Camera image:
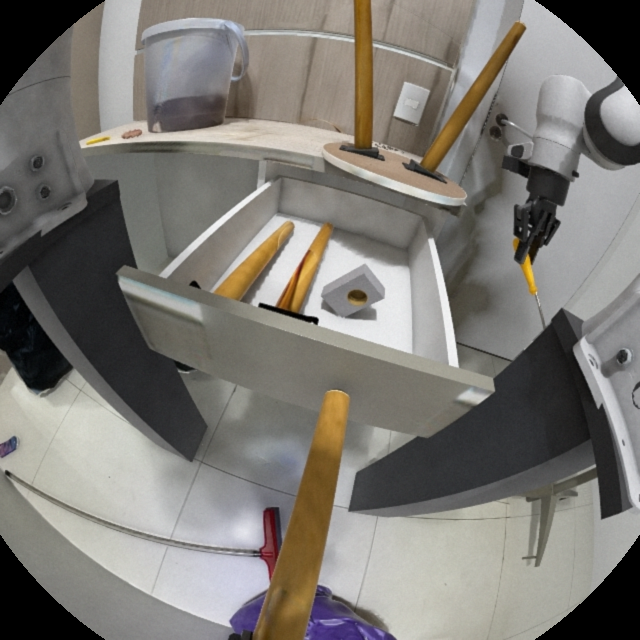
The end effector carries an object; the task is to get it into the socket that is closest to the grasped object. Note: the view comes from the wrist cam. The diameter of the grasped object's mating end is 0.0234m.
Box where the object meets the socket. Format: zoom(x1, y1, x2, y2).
zoom(200, 200, 510, 510)
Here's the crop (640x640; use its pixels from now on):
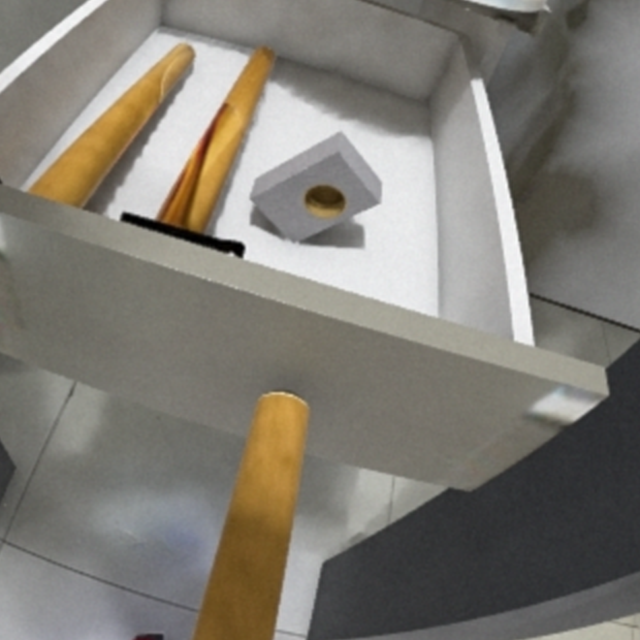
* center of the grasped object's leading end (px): (284, 397)
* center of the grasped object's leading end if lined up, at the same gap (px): (283, 411)
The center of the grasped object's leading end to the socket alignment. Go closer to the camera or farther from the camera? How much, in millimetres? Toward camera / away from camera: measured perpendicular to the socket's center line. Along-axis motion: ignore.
farther, 13 mm
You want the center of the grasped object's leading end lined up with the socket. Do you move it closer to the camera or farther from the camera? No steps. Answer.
farther
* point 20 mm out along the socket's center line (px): (320, 222)
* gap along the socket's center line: 149 mm
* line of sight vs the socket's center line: 40°
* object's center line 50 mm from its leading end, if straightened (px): (261, 503)
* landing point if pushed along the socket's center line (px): (326, 186)
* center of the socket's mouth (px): (324, 201)
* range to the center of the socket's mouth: 34.9 cm
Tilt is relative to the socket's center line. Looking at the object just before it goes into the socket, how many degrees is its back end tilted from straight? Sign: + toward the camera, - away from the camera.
+6°
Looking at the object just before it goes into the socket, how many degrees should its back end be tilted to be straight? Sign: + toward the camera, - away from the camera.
-6°
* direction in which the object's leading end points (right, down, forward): [0.19, -0.63, 0.75]
